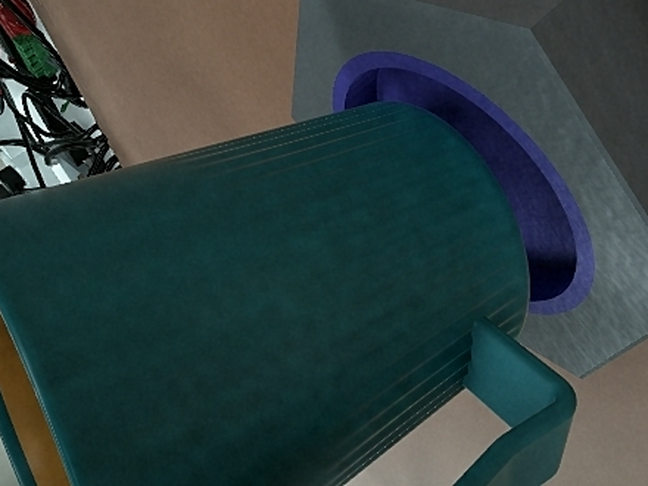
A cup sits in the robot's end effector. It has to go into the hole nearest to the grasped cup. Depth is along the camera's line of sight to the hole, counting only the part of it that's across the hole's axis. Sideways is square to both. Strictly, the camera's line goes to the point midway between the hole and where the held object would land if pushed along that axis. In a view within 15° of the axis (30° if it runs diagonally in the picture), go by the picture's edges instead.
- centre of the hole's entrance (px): (449, 190)
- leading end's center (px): (423, 233)
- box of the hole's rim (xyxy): [345, 67, 575, 301]
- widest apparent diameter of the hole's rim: 298 px
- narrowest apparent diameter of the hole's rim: 140 px
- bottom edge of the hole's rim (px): (555, 297)
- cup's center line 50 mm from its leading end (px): (250, 318)
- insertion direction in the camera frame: [0.68, -0.58, 0.44]
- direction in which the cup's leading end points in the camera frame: [0.77, -0.28, 0.56]
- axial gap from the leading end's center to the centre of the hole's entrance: 13.9 mm
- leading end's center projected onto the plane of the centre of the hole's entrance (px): (458, 198)
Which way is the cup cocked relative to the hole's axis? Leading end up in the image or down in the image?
down
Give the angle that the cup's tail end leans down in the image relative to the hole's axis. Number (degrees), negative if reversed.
-14.8
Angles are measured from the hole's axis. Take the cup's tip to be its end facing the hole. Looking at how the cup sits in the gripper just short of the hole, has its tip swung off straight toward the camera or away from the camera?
Its tip has swung 12.6° away from the camera.
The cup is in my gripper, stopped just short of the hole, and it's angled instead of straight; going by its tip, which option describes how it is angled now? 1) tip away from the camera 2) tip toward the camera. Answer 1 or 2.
1
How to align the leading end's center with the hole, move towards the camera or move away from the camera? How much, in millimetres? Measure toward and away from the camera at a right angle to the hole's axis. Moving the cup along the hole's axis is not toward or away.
away, 0.5 mm
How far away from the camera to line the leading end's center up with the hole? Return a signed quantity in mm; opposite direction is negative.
0.5
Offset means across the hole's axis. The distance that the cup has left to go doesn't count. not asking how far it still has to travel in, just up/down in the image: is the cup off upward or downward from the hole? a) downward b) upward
a
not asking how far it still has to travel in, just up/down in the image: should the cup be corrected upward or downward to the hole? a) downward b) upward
b
